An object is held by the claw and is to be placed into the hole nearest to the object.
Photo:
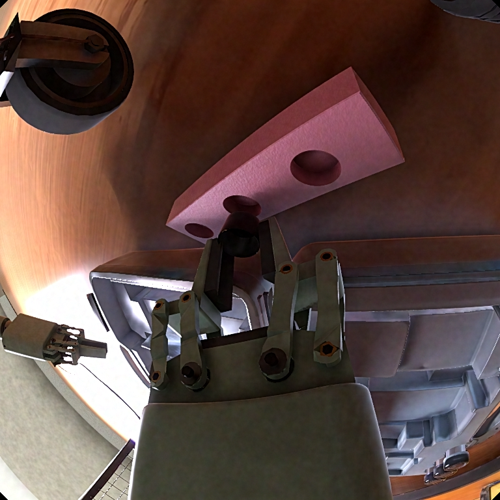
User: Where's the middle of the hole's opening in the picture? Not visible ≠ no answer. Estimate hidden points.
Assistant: (242, 207)

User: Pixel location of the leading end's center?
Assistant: (243, 223)

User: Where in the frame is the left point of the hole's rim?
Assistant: (222, 203)

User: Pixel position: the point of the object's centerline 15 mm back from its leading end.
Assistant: (239, 239)

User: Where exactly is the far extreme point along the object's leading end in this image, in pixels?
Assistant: (240, 235)

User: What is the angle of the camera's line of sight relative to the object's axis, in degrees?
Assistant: 45°

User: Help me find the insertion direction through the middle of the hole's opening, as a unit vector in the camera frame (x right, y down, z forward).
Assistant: [0.18, -0.90, 0.40]

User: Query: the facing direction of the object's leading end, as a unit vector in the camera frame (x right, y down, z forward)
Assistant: [0.16, -0.75, 0.64]

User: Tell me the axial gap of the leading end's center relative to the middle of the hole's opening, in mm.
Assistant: 10.8 mm

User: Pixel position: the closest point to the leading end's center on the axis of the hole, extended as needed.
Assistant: (239, 220)

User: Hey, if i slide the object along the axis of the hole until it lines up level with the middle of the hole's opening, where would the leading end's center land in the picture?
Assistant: (246, 211)

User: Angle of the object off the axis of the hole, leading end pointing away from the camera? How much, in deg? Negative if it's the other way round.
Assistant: 16
